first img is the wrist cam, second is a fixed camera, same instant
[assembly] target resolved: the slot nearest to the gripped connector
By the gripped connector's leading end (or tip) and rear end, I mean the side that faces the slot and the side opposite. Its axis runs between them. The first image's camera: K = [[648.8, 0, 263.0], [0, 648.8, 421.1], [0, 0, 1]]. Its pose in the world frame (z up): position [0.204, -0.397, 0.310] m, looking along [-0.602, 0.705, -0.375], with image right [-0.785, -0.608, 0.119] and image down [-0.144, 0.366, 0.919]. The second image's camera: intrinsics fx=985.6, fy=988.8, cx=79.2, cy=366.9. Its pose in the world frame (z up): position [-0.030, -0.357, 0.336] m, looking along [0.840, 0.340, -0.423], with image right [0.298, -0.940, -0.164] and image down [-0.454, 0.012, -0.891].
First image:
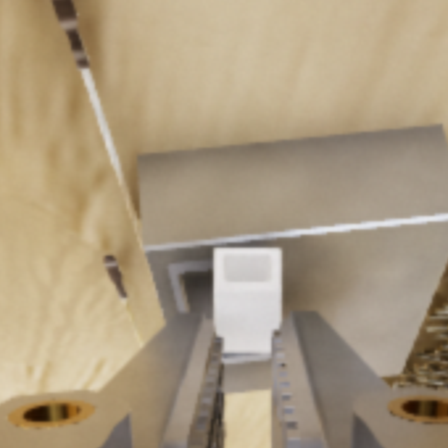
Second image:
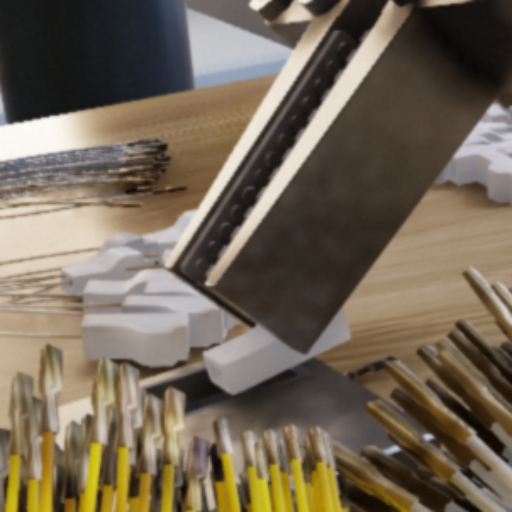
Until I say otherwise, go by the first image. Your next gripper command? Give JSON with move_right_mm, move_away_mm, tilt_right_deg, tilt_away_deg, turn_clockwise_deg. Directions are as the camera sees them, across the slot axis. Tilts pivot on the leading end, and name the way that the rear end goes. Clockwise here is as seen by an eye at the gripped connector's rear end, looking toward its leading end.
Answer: {"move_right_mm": -4.4, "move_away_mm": 13.4, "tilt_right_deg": 6, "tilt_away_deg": -8, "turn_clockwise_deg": -2}

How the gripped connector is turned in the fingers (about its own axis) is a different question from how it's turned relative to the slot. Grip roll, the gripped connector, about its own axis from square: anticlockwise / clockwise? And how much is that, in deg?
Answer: Clockwise, 1°
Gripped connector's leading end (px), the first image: [247, 286]
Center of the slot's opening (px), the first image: [226, 318]
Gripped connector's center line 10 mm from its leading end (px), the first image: [247, 343]
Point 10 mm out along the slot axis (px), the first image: [231, 365]
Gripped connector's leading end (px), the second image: [280, 360]
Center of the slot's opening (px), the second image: [211, 385]
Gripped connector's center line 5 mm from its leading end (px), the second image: [274, 338]
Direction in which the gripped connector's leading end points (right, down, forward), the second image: [0.33, 0.87, 0.36]
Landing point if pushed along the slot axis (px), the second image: [281, 372]
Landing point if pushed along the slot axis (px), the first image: [245, 273]

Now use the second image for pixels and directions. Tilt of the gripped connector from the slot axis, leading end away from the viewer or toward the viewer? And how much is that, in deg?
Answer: Toward, 2°
